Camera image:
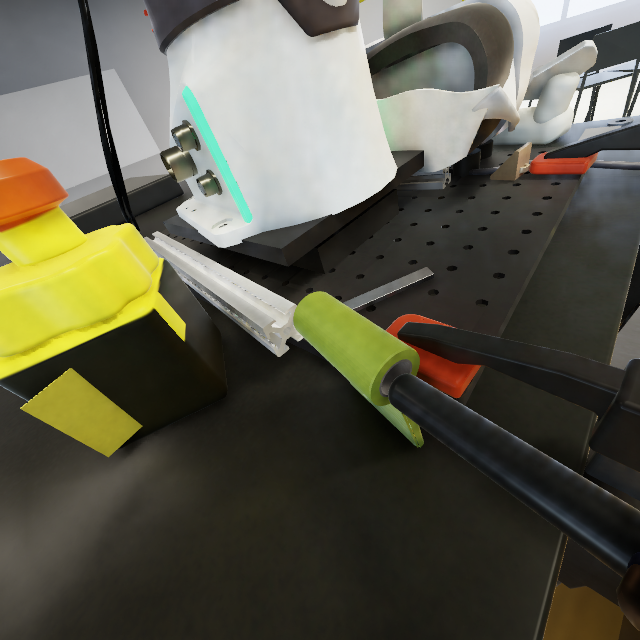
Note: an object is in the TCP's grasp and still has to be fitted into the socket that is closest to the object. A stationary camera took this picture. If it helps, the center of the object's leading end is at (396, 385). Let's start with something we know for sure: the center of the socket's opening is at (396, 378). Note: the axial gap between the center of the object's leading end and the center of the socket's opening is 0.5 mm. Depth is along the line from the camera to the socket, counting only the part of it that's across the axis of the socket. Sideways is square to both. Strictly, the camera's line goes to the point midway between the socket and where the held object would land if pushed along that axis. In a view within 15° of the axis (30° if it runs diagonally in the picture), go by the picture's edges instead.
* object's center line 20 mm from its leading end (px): (465, 432)
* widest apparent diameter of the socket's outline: 39 px
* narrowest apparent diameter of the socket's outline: 20 px
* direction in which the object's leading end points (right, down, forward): [-0.58, -0.35, 0.74]
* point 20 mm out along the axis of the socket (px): (461, 430)
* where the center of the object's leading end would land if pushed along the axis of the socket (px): (394, 384)
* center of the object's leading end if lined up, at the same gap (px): (397, 379)
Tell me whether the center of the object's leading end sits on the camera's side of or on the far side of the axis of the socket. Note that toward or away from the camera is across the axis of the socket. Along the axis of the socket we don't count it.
far side
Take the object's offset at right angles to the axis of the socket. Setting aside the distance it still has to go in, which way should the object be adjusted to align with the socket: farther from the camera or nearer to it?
Nearer
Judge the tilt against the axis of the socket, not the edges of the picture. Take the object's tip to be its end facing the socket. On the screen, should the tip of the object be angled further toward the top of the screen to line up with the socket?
Yes
